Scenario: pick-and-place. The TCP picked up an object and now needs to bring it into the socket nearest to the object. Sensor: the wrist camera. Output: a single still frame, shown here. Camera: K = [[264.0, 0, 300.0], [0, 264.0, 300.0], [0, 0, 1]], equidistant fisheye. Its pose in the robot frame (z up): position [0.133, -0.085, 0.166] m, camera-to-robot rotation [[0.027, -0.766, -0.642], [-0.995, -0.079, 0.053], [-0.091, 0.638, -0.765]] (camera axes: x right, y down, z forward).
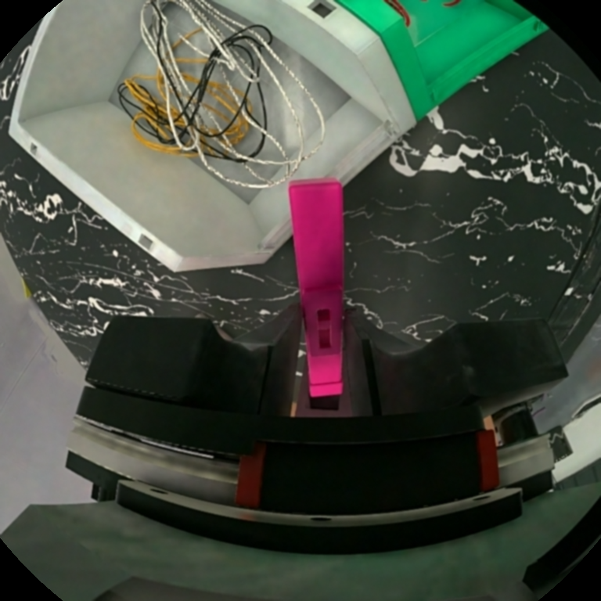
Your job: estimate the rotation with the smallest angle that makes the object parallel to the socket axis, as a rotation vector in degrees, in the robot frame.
[0, 0, 1]
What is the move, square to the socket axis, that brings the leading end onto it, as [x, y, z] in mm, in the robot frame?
[-0.4, 2.8, 0.2]
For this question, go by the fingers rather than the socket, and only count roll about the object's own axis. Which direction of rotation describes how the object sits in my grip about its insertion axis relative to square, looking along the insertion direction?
Counterclockwise
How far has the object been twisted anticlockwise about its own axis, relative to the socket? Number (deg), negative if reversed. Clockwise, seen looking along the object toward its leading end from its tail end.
11
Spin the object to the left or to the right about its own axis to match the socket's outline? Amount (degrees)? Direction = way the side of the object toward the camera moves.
11° left
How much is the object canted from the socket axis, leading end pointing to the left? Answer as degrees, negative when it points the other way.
1
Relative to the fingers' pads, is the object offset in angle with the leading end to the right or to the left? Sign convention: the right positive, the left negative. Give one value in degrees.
2
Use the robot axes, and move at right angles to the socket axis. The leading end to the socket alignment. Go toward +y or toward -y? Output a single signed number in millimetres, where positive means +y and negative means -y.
2.8
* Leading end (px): (325, 387)
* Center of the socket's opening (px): (322, 399)
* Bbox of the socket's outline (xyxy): [304, 389, 340, 410]
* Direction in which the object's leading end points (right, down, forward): [0.09, 0.77, 0.63]
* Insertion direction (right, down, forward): [0.10, 0.77, 0.63]
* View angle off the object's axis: 31°
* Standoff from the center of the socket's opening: 19.4 mm
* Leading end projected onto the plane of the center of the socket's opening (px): (326, 399)
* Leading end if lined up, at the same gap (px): (322, 388)
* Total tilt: 1°
